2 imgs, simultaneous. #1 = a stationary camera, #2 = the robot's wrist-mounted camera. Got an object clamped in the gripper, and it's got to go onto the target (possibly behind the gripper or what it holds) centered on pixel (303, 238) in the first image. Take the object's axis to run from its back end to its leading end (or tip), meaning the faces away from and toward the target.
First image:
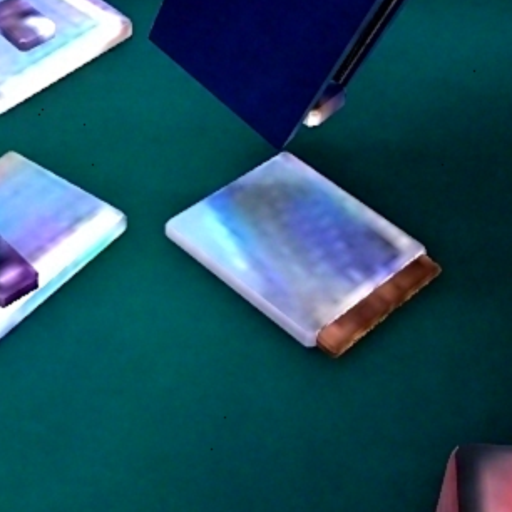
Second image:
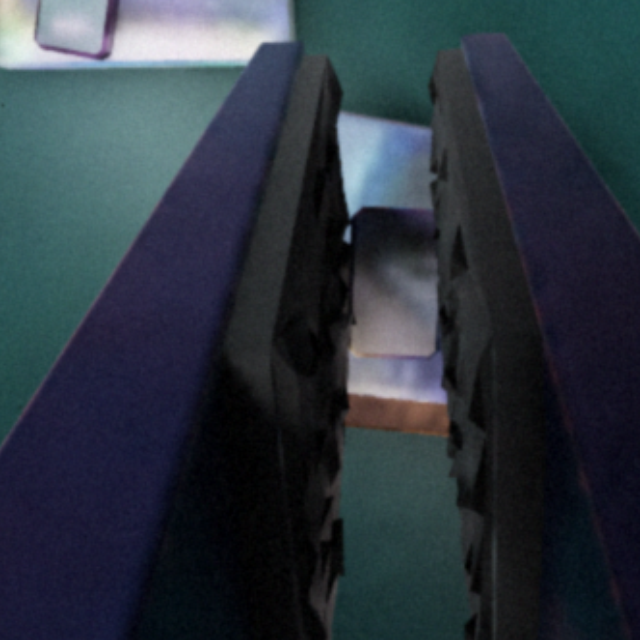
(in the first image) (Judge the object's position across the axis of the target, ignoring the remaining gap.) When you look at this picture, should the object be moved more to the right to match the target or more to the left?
right
